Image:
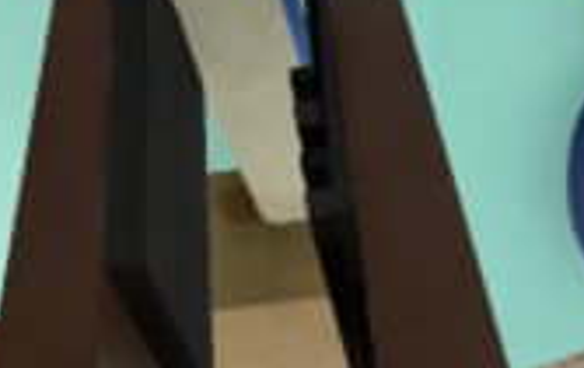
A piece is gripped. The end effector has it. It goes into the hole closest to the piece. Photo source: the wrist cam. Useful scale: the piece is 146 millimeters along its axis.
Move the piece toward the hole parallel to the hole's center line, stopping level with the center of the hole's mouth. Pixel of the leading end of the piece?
(307, 216)

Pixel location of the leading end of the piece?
(306, 208)

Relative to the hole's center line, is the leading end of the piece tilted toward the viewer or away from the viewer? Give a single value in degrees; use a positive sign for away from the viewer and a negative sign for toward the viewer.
+5

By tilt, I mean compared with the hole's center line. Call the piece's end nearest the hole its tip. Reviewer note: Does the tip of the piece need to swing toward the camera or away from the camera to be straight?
The tip needs to swing 5° toward the camera.

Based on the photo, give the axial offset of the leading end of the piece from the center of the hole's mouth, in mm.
2.6 mm

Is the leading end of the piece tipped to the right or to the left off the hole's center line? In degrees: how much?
right, 5 degrees

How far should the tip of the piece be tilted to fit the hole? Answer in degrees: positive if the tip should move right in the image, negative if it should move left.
-5°

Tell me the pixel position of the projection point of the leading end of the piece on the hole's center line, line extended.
(260, 193)

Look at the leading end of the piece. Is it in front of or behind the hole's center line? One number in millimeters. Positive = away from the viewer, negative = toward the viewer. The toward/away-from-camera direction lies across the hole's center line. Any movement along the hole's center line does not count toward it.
-3.3

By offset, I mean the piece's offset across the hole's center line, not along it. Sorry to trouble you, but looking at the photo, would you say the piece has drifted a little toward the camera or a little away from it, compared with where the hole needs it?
toward

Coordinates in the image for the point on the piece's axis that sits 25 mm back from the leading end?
(282, 140)

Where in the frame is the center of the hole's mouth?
(262, 201)

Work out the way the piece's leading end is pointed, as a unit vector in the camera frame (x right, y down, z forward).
[0.18, 0.43, 0.88]
